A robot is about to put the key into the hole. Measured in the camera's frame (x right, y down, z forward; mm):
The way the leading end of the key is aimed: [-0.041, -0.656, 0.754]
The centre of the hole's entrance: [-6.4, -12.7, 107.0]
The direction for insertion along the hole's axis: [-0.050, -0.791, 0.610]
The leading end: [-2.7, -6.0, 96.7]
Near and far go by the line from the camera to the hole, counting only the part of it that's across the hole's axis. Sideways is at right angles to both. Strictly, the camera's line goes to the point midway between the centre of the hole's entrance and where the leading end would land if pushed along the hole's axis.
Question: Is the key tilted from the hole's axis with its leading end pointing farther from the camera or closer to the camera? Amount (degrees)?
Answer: 11 degrees farther
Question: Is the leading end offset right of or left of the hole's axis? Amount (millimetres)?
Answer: 3.1 mm right
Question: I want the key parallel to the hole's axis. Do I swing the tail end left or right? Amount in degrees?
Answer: 1 degree right
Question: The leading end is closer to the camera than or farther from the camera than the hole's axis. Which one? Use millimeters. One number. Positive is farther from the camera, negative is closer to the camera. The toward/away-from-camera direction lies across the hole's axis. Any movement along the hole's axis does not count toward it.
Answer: -4.1
